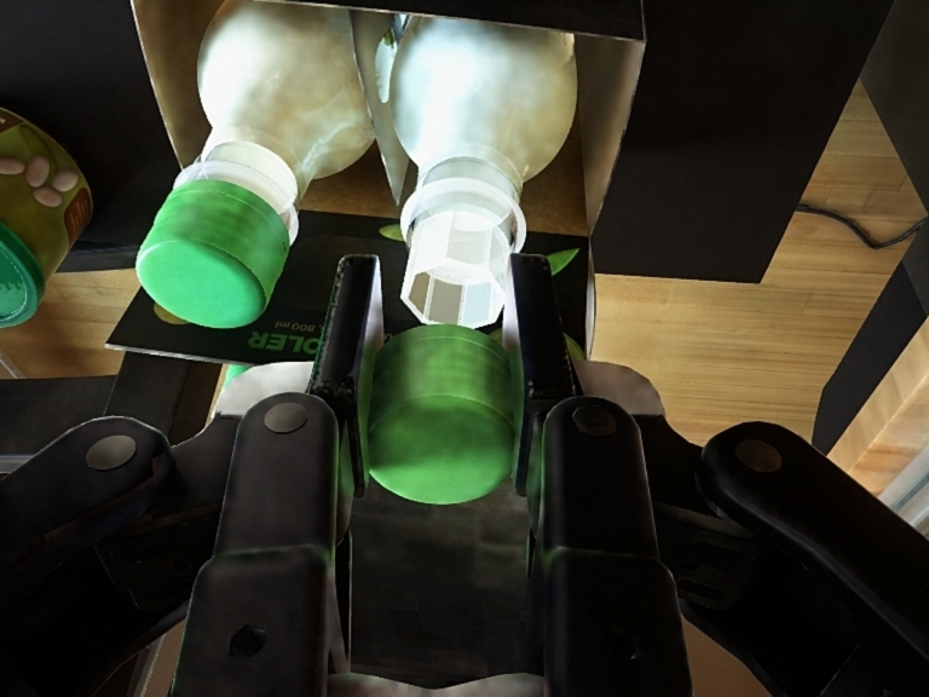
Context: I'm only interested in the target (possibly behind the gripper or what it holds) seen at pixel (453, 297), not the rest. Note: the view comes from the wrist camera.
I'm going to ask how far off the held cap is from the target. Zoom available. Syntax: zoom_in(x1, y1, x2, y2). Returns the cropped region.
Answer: zoom_in(290, 210, 610, 530)
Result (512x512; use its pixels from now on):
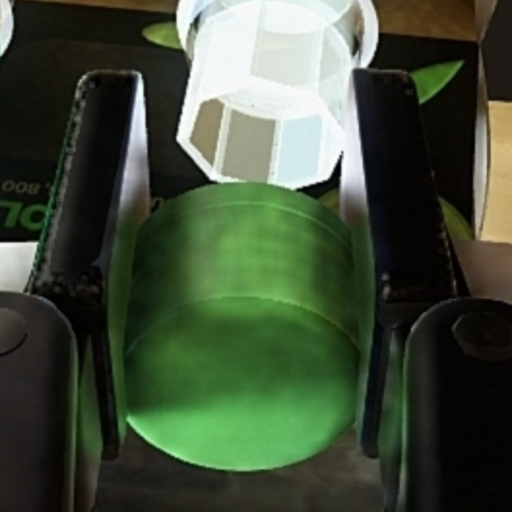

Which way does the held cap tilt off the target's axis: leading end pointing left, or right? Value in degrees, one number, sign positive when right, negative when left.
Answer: -5

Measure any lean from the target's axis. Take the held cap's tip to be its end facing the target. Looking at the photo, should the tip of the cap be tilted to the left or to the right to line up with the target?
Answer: To the right.

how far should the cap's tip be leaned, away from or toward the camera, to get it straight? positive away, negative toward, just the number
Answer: -13°
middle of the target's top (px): (261, 139)
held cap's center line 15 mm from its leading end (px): (242, 377)
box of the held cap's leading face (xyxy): [125, 180, 362, 357]
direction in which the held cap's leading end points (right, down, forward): [-0.01, -0.63, 0.77]
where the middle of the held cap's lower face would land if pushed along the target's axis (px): (263, 141)
